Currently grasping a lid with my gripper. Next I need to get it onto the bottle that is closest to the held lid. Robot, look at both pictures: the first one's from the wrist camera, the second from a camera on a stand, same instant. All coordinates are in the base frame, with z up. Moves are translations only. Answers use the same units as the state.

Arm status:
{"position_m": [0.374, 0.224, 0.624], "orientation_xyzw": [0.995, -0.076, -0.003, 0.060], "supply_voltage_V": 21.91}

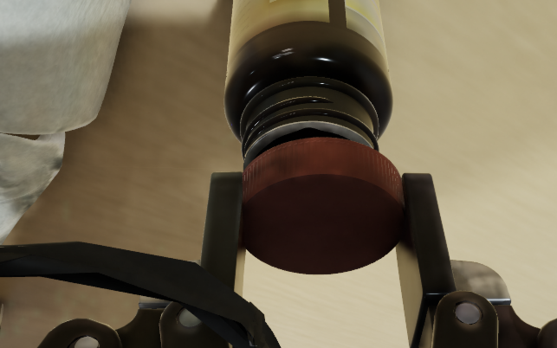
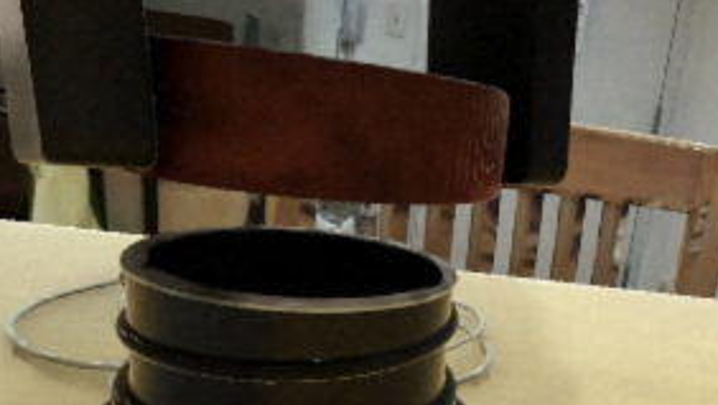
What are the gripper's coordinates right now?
[0.374, 0.224, 0.624]
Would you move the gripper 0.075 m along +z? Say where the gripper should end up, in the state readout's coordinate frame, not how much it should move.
[0.374, 0.224, 0.699]
